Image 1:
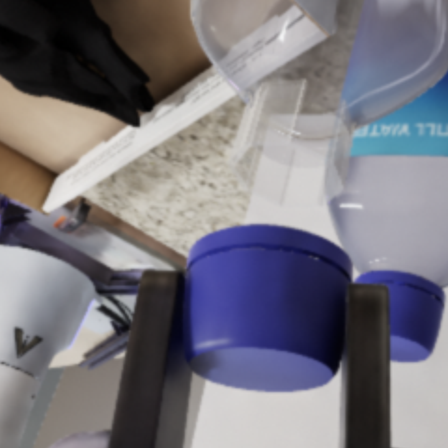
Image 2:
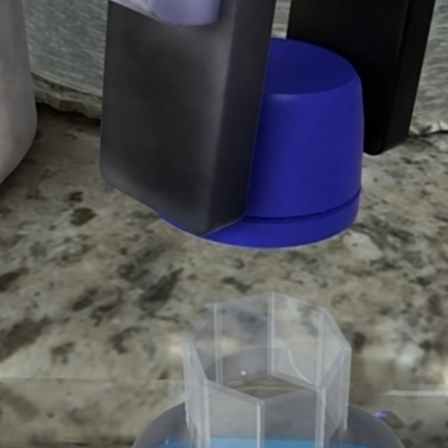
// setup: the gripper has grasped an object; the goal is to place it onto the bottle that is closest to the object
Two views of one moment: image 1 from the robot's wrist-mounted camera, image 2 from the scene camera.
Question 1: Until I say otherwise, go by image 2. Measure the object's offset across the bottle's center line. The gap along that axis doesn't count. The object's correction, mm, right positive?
2 mm
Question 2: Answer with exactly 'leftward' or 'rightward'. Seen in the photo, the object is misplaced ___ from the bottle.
leftward
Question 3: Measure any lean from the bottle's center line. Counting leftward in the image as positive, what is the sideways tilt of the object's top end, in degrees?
-5°
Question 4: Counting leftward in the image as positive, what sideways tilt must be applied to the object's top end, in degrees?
5°
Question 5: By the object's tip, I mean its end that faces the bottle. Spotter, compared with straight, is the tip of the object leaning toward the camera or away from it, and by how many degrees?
Toward the camera, 6°
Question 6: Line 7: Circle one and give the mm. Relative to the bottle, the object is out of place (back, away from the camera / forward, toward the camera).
Back, away from the camera, 5 mm
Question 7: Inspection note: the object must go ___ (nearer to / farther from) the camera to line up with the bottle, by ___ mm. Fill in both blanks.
Nearer to, 5 mm
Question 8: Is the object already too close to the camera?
No
